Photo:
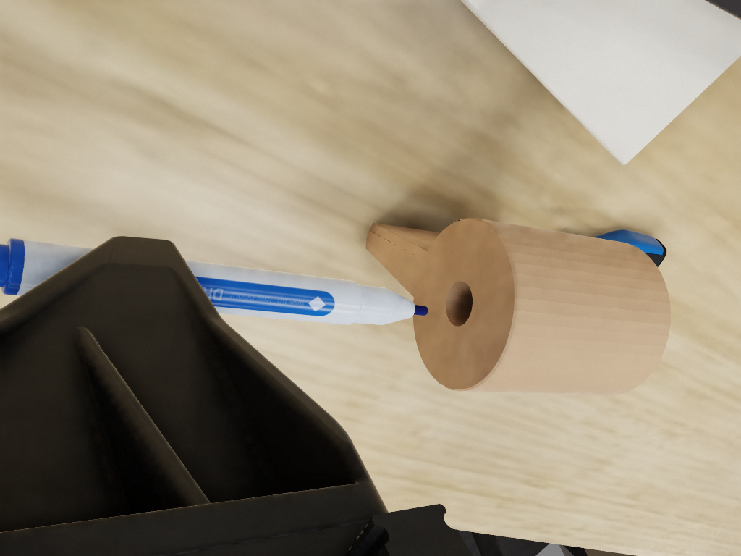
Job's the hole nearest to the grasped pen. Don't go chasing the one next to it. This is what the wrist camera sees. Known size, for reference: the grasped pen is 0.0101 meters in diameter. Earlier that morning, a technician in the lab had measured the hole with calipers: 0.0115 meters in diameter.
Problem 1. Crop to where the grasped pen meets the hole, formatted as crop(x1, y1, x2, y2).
crop(320, 170, 570, 420)
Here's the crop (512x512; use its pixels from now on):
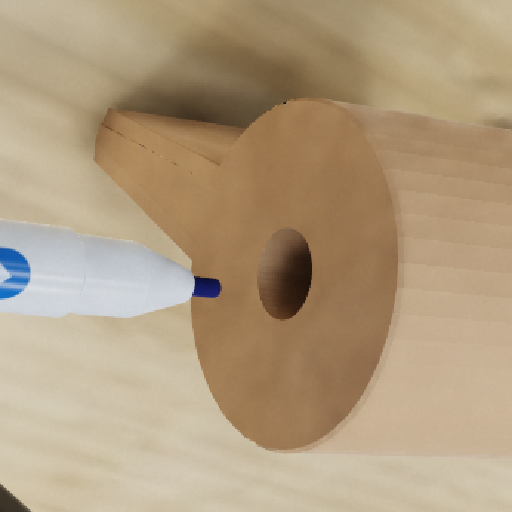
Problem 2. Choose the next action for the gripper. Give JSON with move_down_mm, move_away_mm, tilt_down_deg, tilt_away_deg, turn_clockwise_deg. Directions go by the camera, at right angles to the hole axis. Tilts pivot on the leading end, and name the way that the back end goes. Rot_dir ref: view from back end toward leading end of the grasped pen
{"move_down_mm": -2.6, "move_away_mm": 3.3, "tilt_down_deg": 1, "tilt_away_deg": 4, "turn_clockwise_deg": 0}
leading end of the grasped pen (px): [218, 288]
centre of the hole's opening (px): [284, 273]
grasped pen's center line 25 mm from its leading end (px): [39, 269]
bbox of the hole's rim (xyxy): [257, 227, 312, 319]
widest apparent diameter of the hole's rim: 93 px
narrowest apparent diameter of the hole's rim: 54 px
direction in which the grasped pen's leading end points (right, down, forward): [0.83, 0.11, 0.54]
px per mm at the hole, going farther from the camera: 4.7
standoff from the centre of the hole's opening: 11.7 mm
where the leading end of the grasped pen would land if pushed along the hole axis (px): [298, 295]
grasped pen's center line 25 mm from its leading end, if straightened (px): [31, 272]
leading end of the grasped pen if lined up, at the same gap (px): [205, 266]
